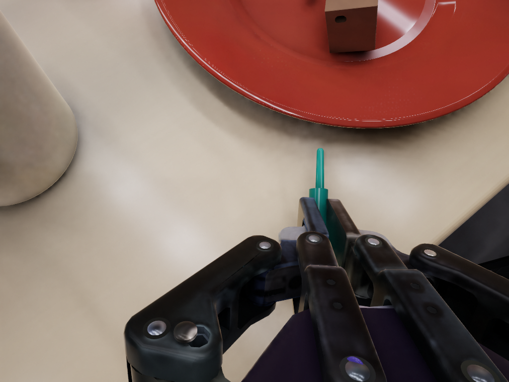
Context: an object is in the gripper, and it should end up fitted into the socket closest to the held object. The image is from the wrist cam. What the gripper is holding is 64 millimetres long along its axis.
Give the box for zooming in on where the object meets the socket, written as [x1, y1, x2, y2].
[220, 0, 490, 270]
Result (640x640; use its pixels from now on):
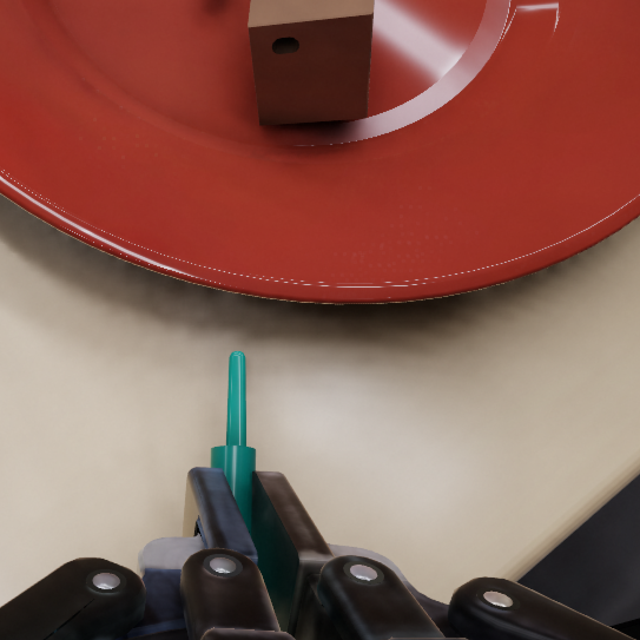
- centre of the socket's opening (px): (285, 45)
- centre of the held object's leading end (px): (237, 351)
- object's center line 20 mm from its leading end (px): (236, 440)
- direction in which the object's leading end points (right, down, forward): [0.05, -0.98, 0.18]
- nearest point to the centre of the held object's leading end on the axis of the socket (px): (254, 352)
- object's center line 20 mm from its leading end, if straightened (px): (228, 437)
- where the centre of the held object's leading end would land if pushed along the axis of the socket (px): (270, 46)

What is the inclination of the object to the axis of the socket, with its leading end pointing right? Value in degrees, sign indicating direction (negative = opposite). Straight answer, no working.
-5

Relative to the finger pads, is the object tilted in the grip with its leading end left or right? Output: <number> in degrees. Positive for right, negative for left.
0

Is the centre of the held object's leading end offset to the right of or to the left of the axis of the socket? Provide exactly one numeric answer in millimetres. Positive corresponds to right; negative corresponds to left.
-3.7

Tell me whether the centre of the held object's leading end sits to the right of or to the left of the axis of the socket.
left

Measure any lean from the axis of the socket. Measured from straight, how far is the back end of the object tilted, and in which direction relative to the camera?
7°, away from the camera

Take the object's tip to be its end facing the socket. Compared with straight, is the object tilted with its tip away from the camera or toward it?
It's tilted with its tip toward the camera.
